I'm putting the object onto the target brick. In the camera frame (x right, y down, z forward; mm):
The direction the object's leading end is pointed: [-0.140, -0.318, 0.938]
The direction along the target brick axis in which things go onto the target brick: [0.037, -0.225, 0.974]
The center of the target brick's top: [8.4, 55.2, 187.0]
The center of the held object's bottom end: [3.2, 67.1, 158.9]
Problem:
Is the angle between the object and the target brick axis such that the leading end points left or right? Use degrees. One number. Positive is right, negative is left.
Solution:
-10.2

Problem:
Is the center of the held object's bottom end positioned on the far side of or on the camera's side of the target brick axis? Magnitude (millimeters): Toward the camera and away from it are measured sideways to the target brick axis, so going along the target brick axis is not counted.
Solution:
Far side, 5.3 mm

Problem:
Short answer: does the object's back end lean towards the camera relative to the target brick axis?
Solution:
No

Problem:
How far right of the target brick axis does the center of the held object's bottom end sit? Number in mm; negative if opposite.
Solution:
-4.0
